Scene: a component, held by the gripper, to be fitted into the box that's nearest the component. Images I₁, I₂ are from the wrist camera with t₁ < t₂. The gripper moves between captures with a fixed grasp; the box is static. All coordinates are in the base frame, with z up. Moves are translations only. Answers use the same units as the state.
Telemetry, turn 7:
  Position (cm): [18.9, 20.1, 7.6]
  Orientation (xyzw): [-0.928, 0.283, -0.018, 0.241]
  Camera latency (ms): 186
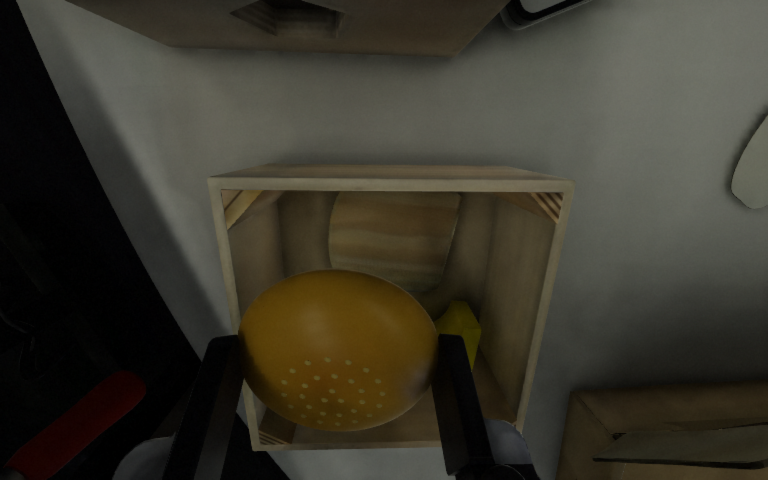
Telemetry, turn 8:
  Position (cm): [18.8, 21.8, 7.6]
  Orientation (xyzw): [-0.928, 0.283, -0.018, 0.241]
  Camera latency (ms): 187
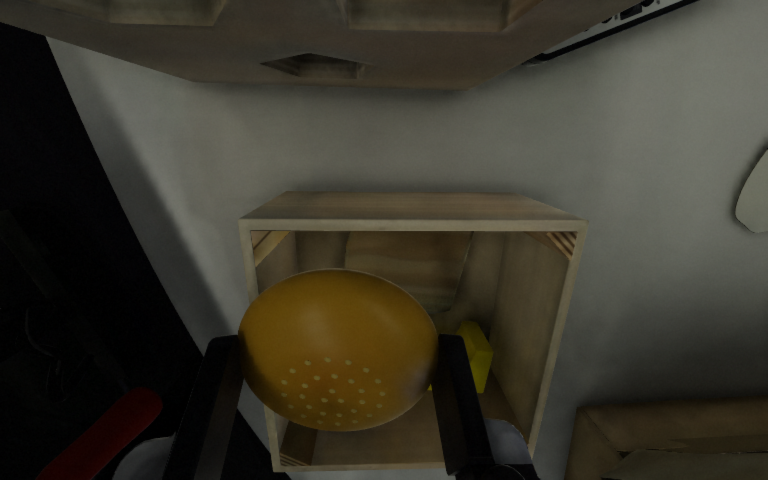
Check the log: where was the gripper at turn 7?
[18.9, 20.1, 7.6]
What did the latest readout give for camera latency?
187 ms
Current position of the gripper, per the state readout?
[18.8, 21.8, 7.6]
